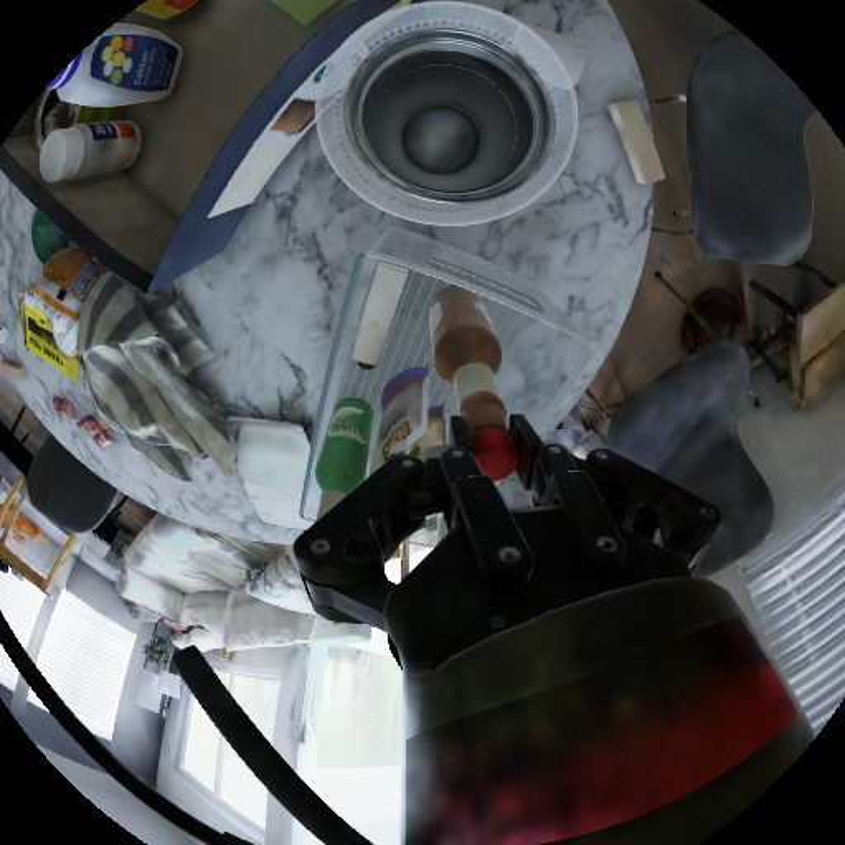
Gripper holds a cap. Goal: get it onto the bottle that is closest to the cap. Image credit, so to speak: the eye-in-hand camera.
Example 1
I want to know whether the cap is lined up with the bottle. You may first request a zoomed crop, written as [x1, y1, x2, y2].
[400, 380, 570, 550]
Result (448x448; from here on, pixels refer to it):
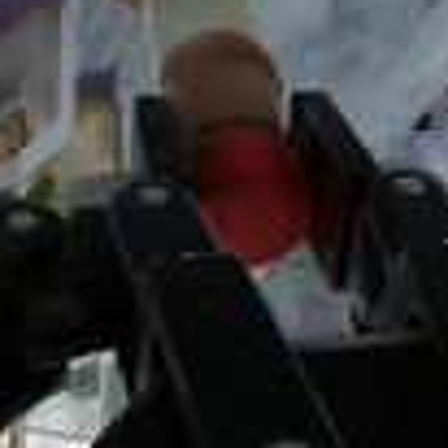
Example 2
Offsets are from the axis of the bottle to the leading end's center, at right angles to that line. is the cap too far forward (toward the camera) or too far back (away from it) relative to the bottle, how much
too far forward, 2 mm
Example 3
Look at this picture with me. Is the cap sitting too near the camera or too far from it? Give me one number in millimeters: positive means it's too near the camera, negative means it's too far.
+2 mm
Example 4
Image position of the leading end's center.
(234, 178)
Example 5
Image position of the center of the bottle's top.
(232, 160)
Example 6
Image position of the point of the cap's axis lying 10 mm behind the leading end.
(242, 218)
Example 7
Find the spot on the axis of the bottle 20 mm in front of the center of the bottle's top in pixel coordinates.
(247, 238)
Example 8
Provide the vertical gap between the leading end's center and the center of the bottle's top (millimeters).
7 mm
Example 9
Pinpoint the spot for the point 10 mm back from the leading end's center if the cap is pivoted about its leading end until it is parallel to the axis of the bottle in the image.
(241, 218)
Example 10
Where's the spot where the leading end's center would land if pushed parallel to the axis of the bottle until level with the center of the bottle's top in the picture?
(229, 153)
